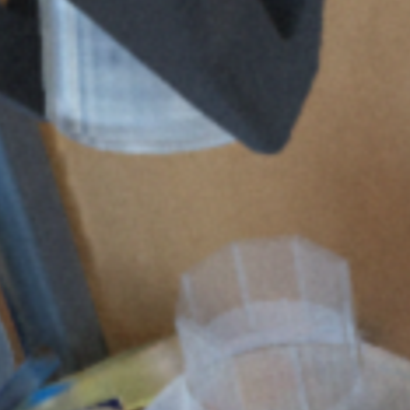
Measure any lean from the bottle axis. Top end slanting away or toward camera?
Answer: away
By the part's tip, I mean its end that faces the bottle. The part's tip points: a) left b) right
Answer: a
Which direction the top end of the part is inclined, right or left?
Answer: It is inclined to the right.
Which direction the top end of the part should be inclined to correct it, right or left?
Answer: It should be inclined to the left.
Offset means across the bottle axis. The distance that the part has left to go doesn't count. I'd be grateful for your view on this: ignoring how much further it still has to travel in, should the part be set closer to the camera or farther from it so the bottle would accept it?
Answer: closer
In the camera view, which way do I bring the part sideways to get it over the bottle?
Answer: To the right
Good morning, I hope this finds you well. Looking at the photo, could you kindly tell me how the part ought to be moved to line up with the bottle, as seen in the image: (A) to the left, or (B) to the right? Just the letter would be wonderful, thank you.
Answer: B
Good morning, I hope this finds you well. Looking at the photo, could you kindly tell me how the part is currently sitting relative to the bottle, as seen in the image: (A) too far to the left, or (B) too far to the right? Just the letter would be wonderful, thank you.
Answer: A
